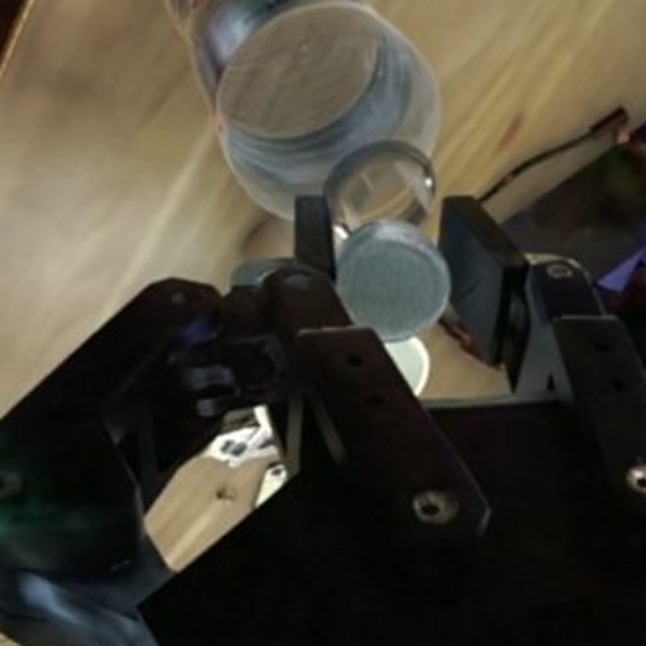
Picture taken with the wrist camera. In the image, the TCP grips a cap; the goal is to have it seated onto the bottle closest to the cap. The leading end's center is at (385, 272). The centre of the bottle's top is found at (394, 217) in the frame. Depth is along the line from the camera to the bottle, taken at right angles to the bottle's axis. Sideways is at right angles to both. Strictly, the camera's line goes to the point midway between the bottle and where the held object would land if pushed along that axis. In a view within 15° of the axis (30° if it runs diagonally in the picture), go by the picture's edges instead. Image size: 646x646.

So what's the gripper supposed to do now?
Swing the cap's back end 2.3° right and 17.9° farther from the camera, pivoting on its leading end. Shift the cap 8.2 mm right and 2.1 mm closer to the camera. Then push it straight on.
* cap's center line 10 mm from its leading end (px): (394, 294)
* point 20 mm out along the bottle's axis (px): (427, 272)
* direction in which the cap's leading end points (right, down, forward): [-0.05, -0.34, 0.94]
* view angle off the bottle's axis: 44.1°
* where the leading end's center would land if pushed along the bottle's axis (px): (367, 240)
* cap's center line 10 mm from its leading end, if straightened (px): (401, 302)
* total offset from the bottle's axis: 8.5 mm
